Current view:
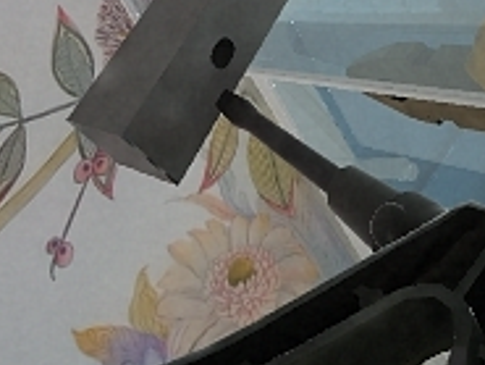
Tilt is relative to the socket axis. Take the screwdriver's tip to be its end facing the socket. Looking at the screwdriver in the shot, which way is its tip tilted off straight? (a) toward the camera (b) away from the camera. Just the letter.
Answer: b

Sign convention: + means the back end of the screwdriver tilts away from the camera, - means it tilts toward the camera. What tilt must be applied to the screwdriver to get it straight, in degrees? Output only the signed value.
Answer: +6

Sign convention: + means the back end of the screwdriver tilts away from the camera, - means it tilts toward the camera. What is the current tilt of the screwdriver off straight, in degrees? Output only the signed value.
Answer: -6

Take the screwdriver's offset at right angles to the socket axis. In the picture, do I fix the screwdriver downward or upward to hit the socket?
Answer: Fix it upward in the picture.

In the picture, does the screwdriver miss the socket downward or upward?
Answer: It misses downward in the picture.

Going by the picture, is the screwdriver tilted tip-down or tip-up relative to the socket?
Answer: tip-up

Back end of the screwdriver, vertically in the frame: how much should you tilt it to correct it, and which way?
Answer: 12°, up
